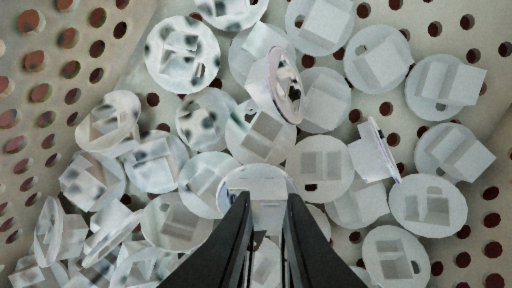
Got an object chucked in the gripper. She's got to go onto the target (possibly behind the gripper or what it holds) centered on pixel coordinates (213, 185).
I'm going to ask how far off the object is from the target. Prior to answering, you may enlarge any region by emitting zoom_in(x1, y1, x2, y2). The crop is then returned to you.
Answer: zoom_in(120, 58, 350, 288)
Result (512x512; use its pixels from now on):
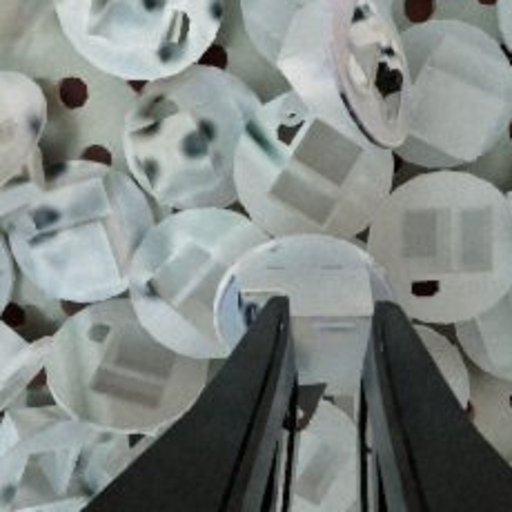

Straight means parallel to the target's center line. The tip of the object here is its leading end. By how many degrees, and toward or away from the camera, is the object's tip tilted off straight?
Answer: 16.2 degrees, toward the camera.

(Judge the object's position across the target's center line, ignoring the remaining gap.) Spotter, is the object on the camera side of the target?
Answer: Yes

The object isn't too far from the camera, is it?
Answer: No, it isn't.
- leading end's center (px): [305, 308]
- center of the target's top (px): [207, 284]
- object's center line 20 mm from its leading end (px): [307, 384]
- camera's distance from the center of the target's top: 13.0 cm
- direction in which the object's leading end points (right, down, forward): [-0.01, -0.42, 0.91]
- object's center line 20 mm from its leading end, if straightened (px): [308, 352]
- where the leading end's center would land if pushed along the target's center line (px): [303, 282]
